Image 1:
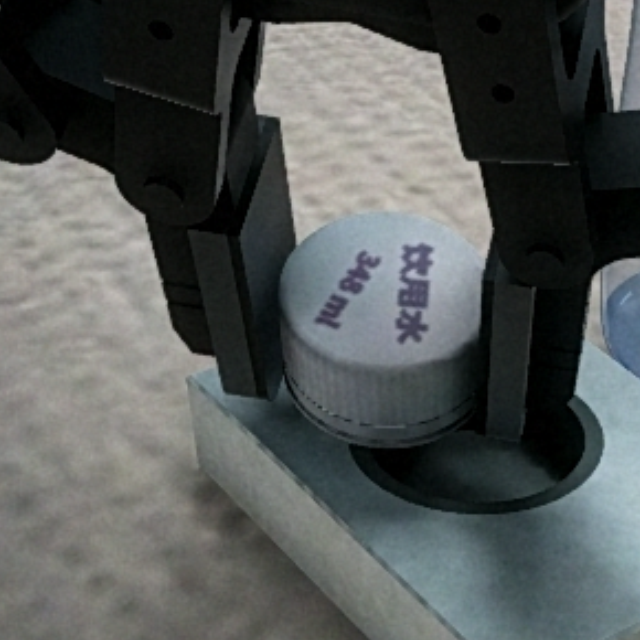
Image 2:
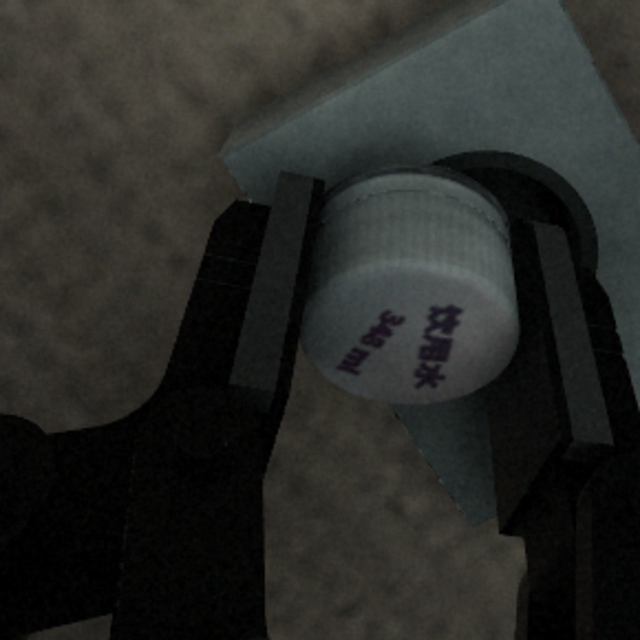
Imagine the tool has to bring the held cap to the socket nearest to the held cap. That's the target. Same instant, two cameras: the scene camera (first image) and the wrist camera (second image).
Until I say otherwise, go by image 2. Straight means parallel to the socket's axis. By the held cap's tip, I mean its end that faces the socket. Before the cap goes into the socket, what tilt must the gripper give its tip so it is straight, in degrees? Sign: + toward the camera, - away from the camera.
-18°
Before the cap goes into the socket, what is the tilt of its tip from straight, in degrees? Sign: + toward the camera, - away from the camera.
+18°
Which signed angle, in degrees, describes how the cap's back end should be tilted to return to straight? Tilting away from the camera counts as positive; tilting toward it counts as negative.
-18°
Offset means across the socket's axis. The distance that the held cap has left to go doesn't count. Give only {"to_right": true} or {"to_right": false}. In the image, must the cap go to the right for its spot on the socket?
{"to_right": true}
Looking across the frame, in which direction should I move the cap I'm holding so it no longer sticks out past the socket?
To the right.
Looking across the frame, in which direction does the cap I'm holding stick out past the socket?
To the left.
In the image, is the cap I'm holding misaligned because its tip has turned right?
Yes
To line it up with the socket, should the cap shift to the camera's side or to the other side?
the other side
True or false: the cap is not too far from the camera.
True
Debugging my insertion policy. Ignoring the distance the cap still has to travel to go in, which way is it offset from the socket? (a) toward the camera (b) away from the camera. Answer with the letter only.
a
